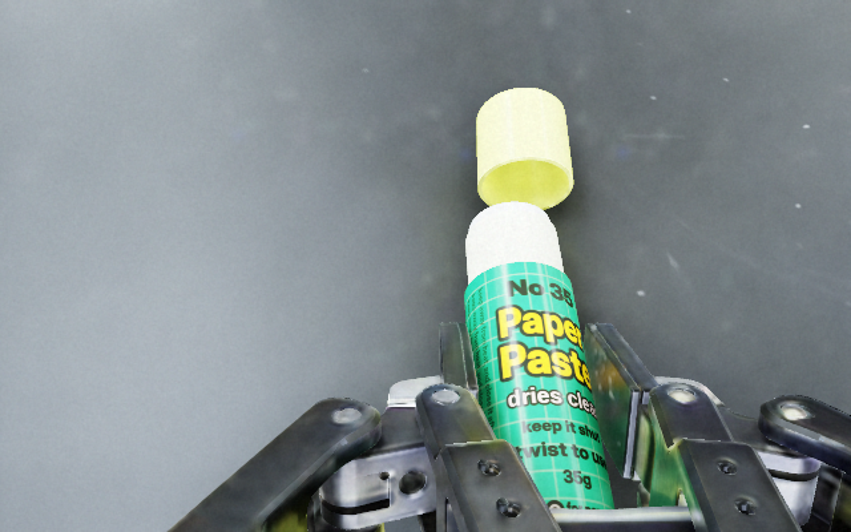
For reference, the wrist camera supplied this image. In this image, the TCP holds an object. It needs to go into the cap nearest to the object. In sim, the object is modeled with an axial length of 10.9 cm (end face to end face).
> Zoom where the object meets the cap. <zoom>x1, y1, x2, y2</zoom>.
<zoom>220, 12, 740, 532</zoom>
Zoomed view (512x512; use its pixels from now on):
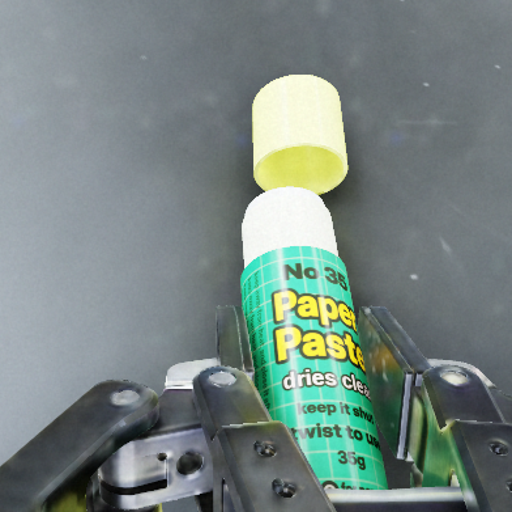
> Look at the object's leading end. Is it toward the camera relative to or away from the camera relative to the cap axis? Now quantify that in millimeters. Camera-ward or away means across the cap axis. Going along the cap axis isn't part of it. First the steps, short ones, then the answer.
Leading end at [284, 213], cap at [300, 172]
Gap along the axis ≈ 18.2 mm
Pushed straight in, it lands at [282, 165]
Its miss has a component of 8.0 px toward the camera
Scale that way ≈ 1.84 px/mm
Offset = 8.0 / 1.84 = 4.3 mm
Final answer: 4.3 mm toward
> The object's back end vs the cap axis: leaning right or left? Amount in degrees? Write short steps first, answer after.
Leading end at [284, 213]
50 mm back along its center line: [303, 358]
If it were straight, that would be at [292, 371]
The difference has a component of 11.3 px right
At about 3.82 px/mm, that's 11.3 / 3.82 = 3.0 mm
Its back end leans asin(3.0 / 50) = 3° that way, so its leading end points left
Final answer: 3 degrees right
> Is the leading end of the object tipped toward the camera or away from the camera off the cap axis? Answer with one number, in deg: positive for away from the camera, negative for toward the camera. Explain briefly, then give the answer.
If it were straight, the object would be seen about 58° from end-on
It's seen about 49° from end-on
Its back end leans 58 - 49 = 9° toward the camera, so its leading end points away from the camera
Final answer: 9
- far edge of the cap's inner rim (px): [301, 196]
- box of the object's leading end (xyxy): [244, 185, 325, 239]
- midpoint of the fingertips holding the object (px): [298, 341]
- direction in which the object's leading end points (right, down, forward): [-0.01, -0.78, 0.62]
